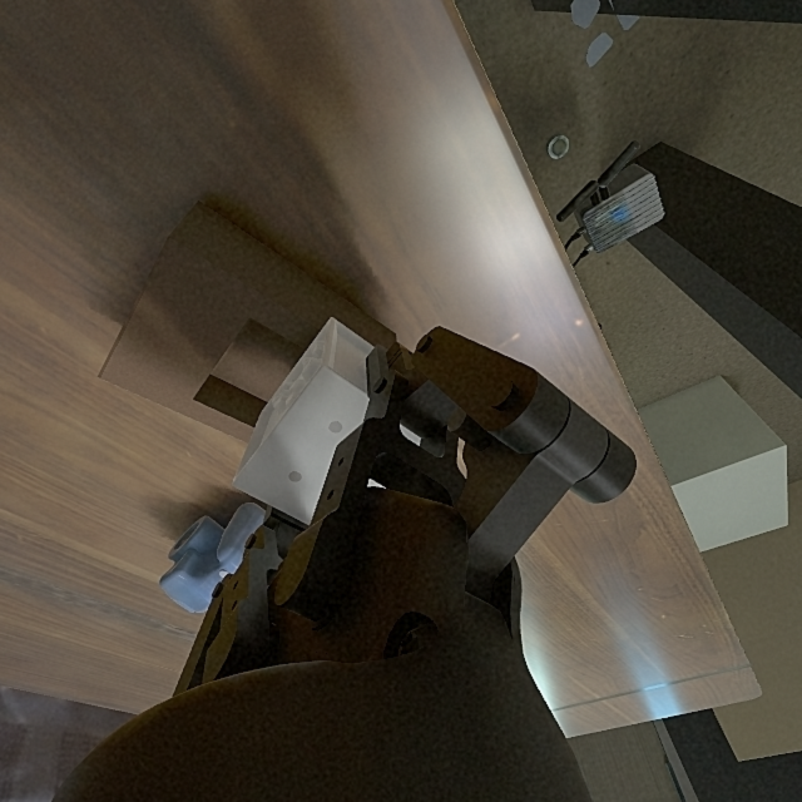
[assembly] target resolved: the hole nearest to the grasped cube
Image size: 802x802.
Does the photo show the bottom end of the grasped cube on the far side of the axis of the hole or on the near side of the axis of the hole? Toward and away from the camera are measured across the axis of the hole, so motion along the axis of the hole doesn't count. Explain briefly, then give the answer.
Leading end at [347, 399], hole at [276, 390]
Gap along the axis ≈ 11.6 mm
Pushed straight in, it lands at [347, 383]
Its miss has a component of 17.2 px to the near side
Scale that way ≈ 1.68 px/mm
Offset = 17.2 / 1.68 = 10.2 mm
Answer: near side
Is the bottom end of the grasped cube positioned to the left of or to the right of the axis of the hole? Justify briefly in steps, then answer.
Leading end at [347, 399], hole at [276, 390]
Gap along the axis ≈ 11.6 mm
Pushed straight in, it lands at [347, 383]
Its miss has a component of 70.1 px right
Scale that way ≈ 2.25 px/mm
Offset = 70.1 / 2.25 = 31.2 mm
Answer: right
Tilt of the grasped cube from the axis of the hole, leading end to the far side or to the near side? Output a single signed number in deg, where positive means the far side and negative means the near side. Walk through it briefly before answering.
If it were straight, the grasped cube would be seen about 42° from end-on
It's seen about 26° from end-on
Its rear end leans 42 - 26 = 16° to the near side, so its leading end points to the far side
Answer: 16
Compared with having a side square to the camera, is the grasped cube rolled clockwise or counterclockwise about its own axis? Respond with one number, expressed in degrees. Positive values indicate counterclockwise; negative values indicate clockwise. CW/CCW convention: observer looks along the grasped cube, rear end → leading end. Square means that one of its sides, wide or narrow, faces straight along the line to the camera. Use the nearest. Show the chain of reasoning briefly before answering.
Across its leading end, its midline runs from [294, 366] to [394, 430]
Square to the camera, that would run from [284, 397] to [407, 402]
So it's rolled about 33° clockwise
Answer: -33
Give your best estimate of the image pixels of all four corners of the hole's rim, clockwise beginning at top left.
[249, 317], [360, 381], [296, 447], [192, 399]
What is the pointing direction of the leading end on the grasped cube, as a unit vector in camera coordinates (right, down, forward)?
[-0.09, -0.44, 0.89]
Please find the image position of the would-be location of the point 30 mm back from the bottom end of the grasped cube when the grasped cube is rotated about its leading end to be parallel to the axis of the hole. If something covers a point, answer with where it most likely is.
[344, 451]
